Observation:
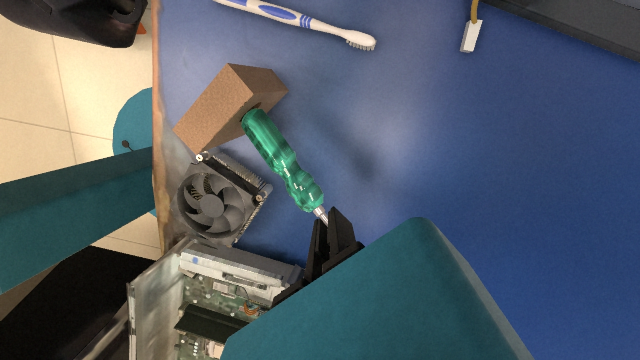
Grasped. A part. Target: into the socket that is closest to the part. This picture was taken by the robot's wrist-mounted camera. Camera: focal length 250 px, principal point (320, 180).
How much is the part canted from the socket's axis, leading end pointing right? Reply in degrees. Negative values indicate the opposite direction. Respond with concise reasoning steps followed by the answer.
Leading end at (249, 115)
50 mm back along its center line: (284, 161)
If it were straight, that would be at (288, 159)
The difference has a component of 4.0 px left
At about 1.16 px/mm, that's 4.0 / 1.16 = 3.4 mm
Its rear end leans asin(3.4 / 50) = 4° that way, so its leading end points right
So: +4

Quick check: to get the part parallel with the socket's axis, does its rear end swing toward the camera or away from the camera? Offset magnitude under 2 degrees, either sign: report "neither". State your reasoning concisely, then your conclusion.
If it were straight, the part would be seen about 78° from end-on
It's seen about 65° from end-on
Its rear end leans 78 - 65 = 13° toward the camera, so its leading end points away from the camera
So: Away

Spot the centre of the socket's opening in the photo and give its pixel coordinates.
(250, 112)

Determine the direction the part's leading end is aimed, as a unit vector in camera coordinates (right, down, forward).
[-0.60, -0.79, 0.08]

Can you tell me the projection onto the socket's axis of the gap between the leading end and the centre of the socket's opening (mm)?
1.9 mm

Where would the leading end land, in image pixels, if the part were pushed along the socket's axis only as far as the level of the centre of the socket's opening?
(248, 113)

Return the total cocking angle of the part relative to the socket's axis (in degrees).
14 degrees
